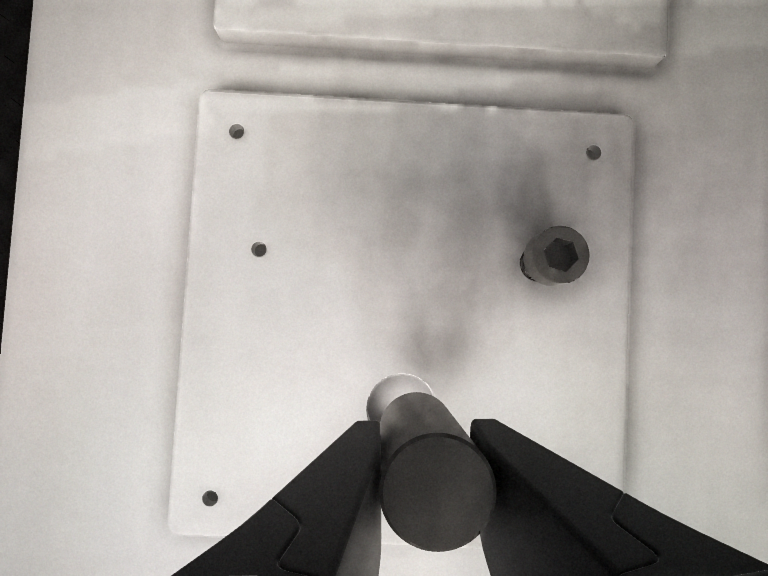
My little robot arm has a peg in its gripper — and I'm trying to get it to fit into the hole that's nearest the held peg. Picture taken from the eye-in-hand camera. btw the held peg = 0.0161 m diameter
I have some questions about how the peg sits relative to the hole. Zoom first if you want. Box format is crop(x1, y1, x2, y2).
crop(300, 300, 500, 500)
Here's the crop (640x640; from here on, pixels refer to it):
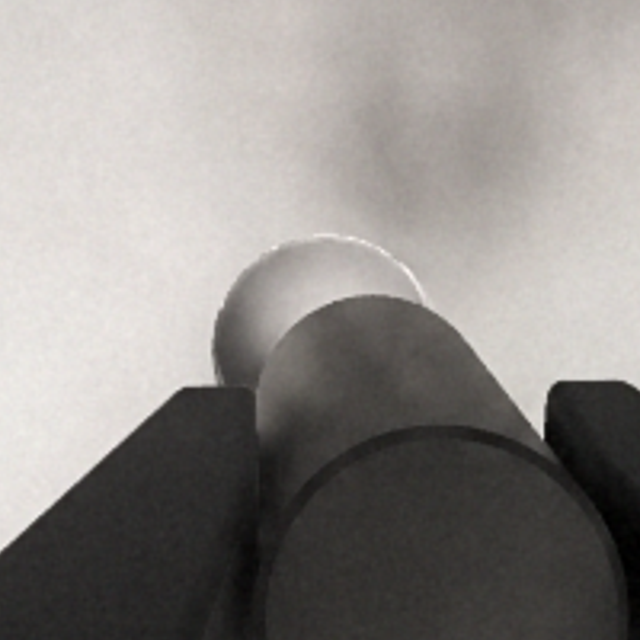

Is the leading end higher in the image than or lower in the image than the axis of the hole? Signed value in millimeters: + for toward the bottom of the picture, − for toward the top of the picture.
+2

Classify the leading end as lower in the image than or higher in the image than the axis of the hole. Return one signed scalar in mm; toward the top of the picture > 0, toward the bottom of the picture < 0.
-2

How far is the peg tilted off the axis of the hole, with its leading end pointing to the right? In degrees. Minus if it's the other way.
+1

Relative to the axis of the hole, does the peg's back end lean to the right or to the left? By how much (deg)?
1 deg left
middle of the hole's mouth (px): (326, 349)
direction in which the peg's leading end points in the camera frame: [-0.01, 0.06, 1.00]

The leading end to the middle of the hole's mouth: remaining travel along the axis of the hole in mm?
Unclear when looking along the axis: about 7 to 23 mm. A side view would settle it.
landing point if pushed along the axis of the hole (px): (356, 375)
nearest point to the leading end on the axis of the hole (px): (338, 383)
